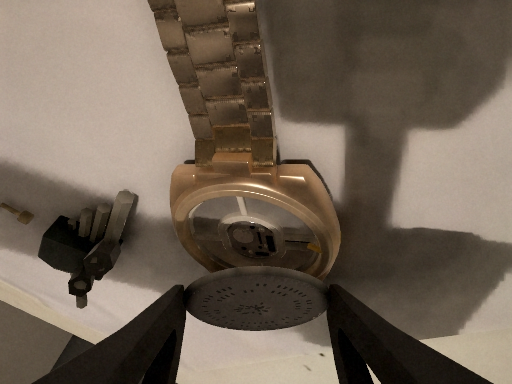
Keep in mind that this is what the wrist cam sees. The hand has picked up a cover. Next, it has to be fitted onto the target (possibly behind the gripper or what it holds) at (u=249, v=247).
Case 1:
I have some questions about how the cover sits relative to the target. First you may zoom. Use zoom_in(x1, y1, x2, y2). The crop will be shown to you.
zoom_in(110, 104, 390, 384)
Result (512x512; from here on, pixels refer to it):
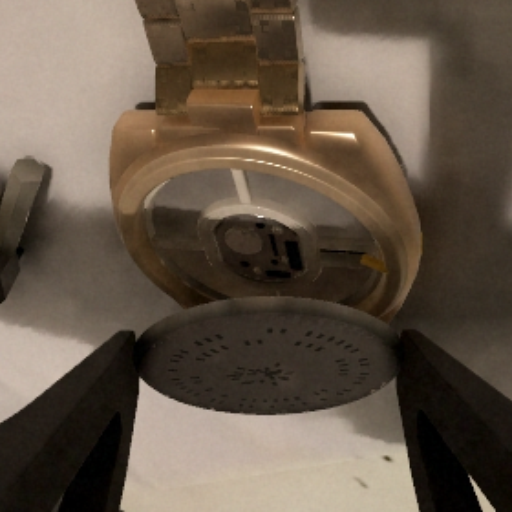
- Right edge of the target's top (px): (398, 299)

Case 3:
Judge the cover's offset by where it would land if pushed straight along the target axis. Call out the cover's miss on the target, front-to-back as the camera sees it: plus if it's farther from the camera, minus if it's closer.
+22.2 mm

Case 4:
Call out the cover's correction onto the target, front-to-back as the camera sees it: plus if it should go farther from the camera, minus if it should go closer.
-22.2 mm
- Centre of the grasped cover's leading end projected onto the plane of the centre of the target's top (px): (275, 332)

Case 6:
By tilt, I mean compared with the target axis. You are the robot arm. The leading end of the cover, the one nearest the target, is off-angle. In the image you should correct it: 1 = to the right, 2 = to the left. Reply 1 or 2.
1

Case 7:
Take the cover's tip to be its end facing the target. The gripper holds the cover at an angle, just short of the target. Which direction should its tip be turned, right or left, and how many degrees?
Right, 13.0 degrees
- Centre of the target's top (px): (255, 262)
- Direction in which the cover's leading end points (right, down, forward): [-0.01, -0.74, 0.67]
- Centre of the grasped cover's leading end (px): (268, 360)
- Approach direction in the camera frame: [0.21, -0.68, 0.70]

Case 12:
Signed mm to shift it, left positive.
6.7 mm

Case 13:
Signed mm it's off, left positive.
-6.7 mm

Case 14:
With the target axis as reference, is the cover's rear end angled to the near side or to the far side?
Far side

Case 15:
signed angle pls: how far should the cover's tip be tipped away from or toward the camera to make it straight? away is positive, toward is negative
+2.0°
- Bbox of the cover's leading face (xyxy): [133, 294, 403, 406]
